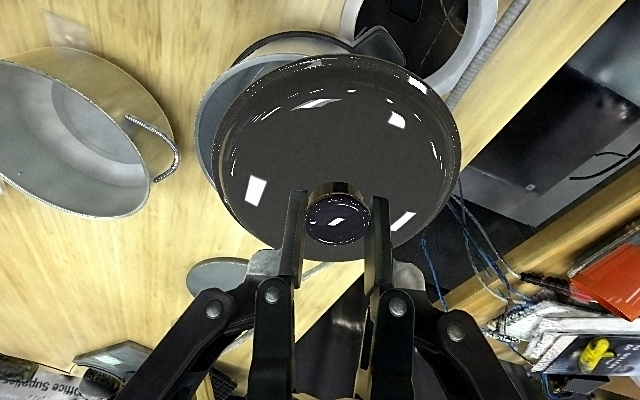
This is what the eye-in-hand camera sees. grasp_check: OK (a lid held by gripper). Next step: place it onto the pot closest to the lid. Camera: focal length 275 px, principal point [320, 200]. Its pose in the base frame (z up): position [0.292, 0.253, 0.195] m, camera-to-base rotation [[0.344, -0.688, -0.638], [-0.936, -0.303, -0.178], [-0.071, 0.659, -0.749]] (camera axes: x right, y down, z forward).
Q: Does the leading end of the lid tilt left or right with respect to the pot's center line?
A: Left
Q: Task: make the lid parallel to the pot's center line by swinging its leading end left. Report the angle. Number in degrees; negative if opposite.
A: -4
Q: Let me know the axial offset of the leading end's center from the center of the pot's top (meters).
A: 0.0276 m
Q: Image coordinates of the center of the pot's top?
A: [296, 164]
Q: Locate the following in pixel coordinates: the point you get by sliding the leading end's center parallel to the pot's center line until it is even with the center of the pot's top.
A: [336, 155]
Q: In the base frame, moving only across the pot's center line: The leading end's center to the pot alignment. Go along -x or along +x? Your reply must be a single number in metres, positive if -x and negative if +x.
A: +0.0155
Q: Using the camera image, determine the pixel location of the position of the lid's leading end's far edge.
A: [319, 256]
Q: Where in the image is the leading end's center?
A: [334, 184]
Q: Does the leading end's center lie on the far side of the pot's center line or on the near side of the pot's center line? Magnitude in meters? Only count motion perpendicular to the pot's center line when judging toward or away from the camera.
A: Near side, 0.0109 m
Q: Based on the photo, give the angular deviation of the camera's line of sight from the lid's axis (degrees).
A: 38°
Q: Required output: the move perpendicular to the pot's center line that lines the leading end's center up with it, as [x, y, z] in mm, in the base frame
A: [-15.5, 19.7, 0.0]
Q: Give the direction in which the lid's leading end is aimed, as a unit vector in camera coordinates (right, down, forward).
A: [0.01, -0.66, 0.75]
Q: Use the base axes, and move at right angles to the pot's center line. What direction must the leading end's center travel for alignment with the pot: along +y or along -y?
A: +y
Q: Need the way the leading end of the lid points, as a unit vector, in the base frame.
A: [-0.02, 0.06, -1.00]
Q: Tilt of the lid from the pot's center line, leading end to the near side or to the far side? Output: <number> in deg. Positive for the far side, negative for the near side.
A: 0
